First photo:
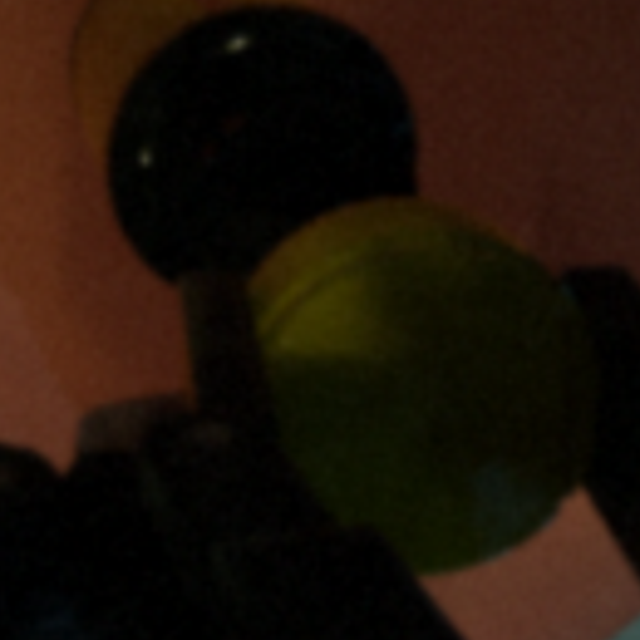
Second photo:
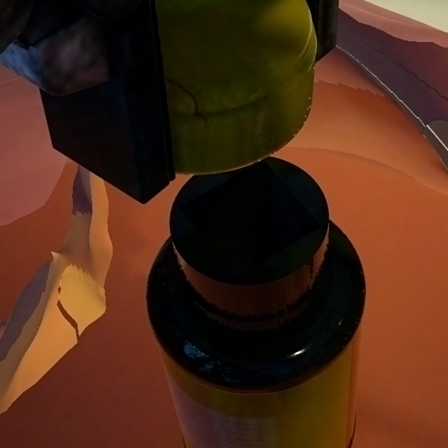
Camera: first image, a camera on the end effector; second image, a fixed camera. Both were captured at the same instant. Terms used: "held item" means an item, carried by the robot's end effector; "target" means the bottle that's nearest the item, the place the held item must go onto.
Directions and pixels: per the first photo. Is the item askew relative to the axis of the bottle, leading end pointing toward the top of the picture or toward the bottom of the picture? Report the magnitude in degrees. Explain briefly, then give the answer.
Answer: Leading end at (393,356)
10 mm back along its center line: (412,395)
If it were straight, that would be at (420,392)
The difference has a component of 3.3 px toward the bottom of the picture
At about 8.28 px/mm, that's 3.3 / 8.28 = 0.4 mm
Its tail end leans asin(0.4 / 10) = 2° that way, so its leading end points toward the top of the picture
Answer: 2° up
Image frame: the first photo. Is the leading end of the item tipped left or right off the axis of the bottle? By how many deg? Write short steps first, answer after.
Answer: Leading end at (393,356)
10 mm back along its center line: (412,395)
If it were straight, that would be at (420,392)
The difference has a component of 7.7 px left
At about 8.76 px/mm, that's 7.7 / 8.76 = 0.9 mm
Its tail end leans asin(0.9 / 10) = 5° that way, so its leading end points right
Answer: 5° right
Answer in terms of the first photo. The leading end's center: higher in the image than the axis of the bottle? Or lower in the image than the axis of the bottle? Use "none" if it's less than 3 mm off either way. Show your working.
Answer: Leading end at (393,356), bottle at (305,214)
Gap along the axis ≈ 34.8 mm
Pushed straight on, it lands at (321,260)
Its miss has a component of 46.2 px toward the bottom of the picture
Scale that way ≈ 6.79 px/mm
Offset = 46.2 / 6.79 = 6.8 mm
Answer: Lower
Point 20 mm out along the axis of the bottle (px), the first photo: (343,261)
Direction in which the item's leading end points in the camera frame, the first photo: [-0.02, -0.33, 0.95]
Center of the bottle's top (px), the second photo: (249,216)
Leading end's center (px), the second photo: (200,93)
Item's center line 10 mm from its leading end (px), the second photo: (196,49)
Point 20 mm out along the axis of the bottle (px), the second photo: (243,155)
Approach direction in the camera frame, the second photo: [-0.01, 0.62, 0.79]
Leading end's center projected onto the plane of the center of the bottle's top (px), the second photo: (216,207)
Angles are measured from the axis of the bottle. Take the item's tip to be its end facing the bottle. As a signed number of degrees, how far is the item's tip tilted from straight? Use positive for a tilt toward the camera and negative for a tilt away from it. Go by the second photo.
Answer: +5°
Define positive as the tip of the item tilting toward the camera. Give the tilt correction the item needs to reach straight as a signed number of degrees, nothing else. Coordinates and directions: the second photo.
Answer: -5
